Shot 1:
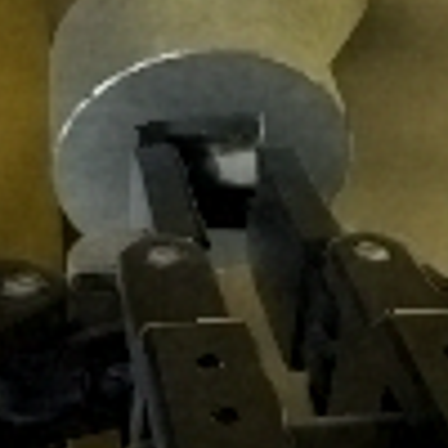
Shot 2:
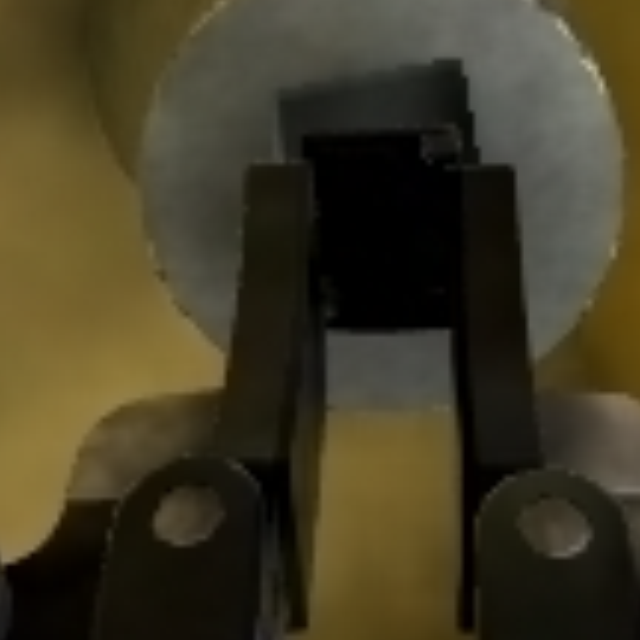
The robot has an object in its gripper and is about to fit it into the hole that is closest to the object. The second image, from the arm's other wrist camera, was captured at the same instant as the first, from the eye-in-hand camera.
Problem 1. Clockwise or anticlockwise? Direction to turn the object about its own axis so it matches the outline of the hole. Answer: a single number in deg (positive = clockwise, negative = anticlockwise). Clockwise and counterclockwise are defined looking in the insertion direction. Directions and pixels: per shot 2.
-8.8
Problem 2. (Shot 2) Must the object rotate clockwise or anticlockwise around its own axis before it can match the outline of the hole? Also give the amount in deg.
8.8 degrees anticlockwise
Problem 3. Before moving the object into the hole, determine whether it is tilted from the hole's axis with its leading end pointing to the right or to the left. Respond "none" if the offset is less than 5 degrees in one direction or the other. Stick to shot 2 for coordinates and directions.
none
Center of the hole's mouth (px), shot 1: [204, 172]
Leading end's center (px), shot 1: [209, 180]
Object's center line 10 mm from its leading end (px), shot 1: [215, 219]
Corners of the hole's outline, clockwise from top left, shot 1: [135, 124], [267, 110], [265, 216], [146, 228]
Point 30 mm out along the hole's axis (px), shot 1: [226, 302]
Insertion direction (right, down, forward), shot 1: [0.02, -0.72, 0.69]
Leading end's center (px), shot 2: [378, 215]
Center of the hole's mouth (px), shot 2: [380, 184]
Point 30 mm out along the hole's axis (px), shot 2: [373, 308]
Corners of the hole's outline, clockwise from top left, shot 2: [260, 88], [461, 56], [500, 281], [300, 310]
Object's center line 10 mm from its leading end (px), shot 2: [378, 261]
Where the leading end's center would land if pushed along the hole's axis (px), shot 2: [379, 200]
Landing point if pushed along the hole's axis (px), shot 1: [206, 164]
